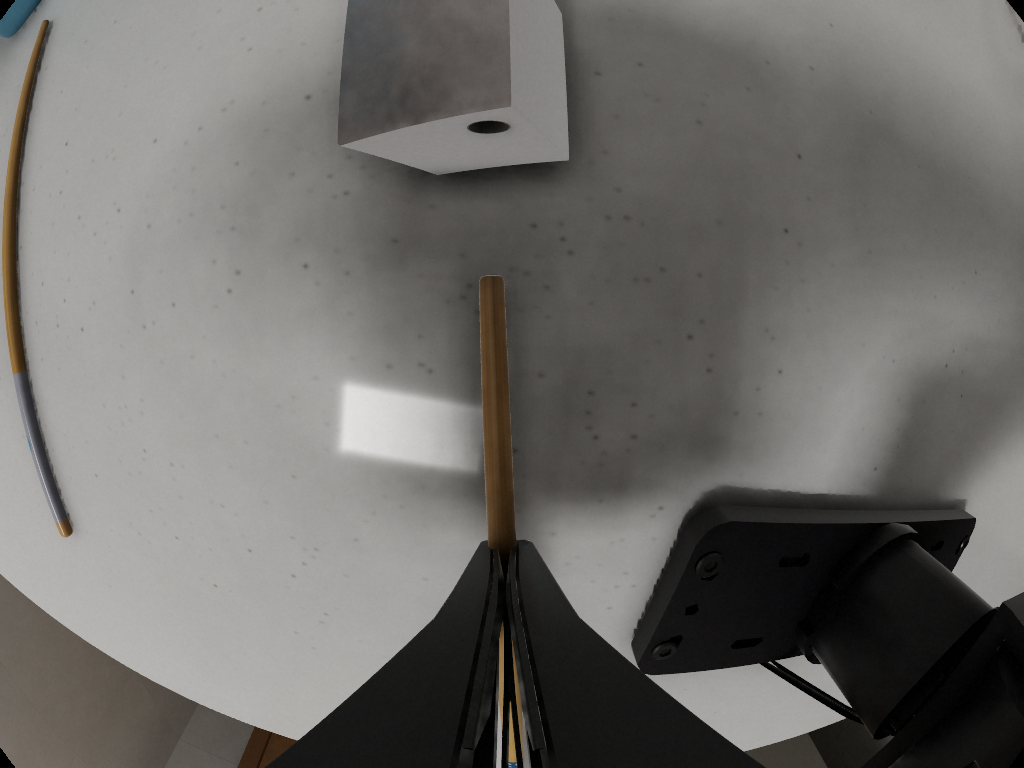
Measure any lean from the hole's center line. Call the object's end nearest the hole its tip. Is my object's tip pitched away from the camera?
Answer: No.
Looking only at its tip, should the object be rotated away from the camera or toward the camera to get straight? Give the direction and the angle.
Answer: Away from the camera, 2°
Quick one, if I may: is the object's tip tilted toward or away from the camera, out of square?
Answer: Toward
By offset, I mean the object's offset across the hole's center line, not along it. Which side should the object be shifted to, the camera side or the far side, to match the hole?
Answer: The camera side, 2 mm.
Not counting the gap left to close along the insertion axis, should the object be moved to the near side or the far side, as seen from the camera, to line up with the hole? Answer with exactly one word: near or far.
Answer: near
